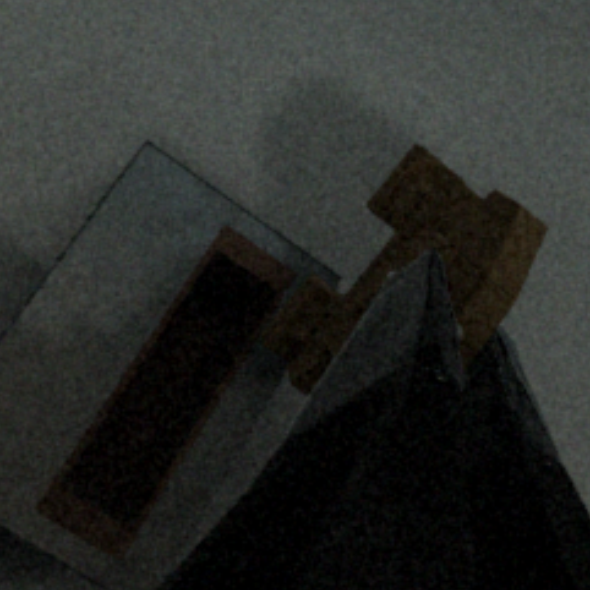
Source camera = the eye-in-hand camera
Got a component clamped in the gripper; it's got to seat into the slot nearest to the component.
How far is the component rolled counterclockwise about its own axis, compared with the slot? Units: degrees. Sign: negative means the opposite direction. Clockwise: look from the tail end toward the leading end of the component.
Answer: -0.6

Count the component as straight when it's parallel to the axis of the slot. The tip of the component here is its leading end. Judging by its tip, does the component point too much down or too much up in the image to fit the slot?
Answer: up

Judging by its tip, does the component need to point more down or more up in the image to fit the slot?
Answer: down

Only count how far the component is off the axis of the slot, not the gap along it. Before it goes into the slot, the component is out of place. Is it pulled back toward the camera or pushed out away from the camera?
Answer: Pushed out

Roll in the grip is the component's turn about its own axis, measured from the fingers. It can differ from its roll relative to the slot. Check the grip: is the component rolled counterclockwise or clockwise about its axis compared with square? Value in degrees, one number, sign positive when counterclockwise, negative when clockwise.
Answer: -1.2

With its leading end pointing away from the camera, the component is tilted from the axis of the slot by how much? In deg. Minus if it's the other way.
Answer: 2.7
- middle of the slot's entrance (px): x=176, y=382
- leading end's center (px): x=359, y=254
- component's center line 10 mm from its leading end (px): x=374, y=274
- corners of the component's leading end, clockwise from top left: x=415, y=141, x=456, y=176, x=304, y=364, x=260, y=333
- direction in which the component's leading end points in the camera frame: [-0.22, -0.19, 0.96]
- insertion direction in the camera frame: [-0.34, 0.19, 0.92]

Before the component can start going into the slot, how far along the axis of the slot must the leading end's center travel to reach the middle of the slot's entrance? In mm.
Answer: Unclear when looking along the axis: probably 9 to 26 mm. A side view would help.
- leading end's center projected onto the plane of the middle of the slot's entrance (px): x=326, y=257
